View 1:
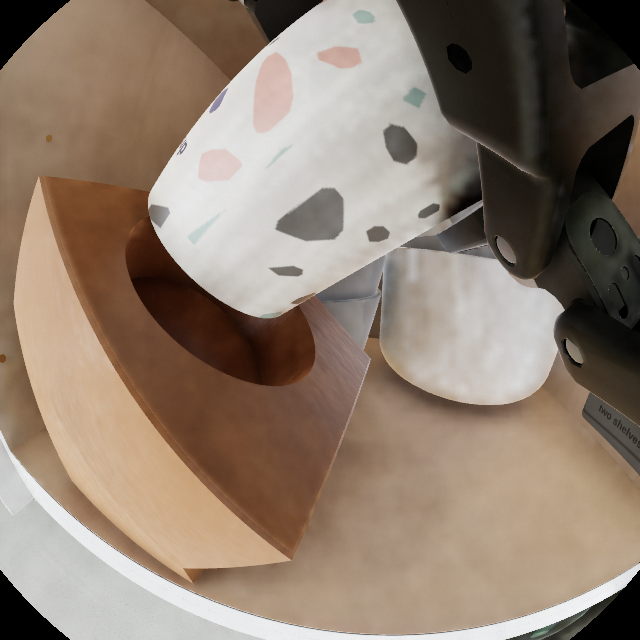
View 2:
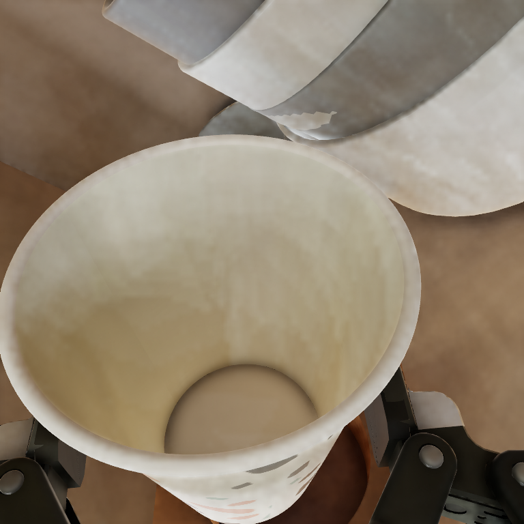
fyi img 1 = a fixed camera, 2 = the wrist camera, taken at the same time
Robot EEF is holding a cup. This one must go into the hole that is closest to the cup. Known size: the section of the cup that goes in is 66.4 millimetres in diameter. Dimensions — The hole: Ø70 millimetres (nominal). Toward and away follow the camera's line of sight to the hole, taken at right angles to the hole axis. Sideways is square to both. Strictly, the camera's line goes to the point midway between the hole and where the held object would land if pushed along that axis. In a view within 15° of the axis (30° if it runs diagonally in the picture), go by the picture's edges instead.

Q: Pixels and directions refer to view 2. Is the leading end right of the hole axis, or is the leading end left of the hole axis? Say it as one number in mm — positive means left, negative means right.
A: 11.3

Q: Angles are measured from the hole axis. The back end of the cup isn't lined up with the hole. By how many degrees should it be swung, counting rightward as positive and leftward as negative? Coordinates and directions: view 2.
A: -6°

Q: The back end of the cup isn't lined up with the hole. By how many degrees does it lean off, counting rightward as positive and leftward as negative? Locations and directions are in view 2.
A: +6°

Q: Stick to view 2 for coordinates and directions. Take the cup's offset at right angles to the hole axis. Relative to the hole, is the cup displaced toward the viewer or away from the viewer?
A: Away from the viewer

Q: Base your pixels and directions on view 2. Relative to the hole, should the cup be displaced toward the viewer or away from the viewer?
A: Toward the viewer
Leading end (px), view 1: [225, 243]
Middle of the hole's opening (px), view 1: [232, 286]
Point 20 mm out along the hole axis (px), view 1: [274, 238]
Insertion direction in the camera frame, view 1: [-0.70, 0.63, 0.33]
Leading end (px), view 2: [243, 440]
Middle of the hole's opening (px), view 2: [279, 452]
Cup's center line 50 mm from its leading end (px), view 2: [234, 383]
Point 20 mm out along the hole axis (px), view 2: [274, 435]
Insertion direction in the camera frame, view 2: [0.13, 0.62, 0.77]
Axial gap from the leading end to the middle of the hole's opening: 5.9 mm
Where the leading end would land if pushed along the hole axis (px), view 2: [245, 445]
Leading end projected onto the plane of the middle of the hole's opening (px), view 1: [215, 256]
